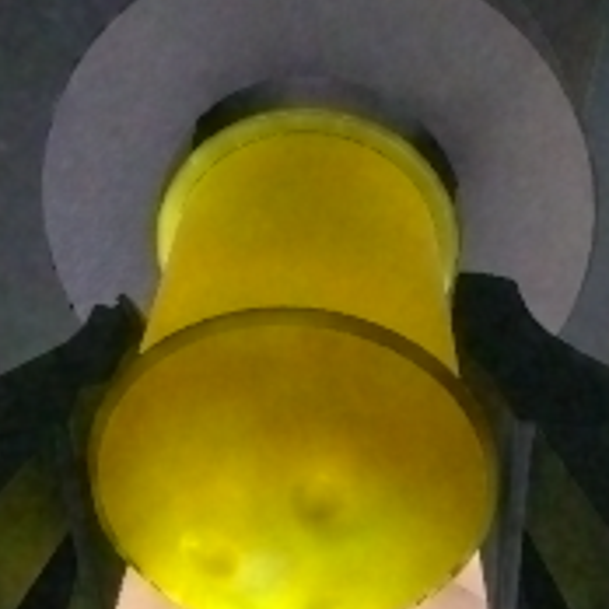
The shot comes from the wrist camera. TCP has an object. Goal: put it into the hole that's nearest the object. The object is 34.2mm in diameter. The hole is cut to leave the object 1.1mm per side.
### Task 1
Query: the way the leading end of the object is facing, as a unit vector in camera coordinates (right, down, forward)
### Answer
[0.07, -0.45, 0.89]
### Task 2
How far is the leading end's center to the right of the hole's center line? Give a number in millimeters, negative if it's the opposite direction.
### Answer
0.3
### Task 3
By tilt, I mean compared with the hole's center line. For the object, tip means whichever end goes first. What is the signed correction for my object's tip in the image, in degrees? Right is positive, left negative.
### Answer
5°
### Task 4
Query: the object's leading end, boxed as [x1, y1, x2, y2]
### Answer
[158, 105, 456, 368]
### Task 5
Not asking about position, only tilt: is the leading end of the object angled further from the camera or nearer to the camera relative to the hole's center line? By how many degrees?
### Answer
Nearer, 3 deg
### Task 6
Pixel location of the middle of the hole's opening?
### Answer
[308, 223]
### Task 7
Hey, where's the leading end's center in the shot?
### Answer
[306, 244]
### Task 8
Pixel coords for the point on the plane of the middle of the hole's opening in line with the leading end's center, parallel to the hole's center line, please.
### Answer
[310, 226]
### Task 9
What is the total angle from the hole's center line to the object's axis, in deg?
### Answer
6 deg
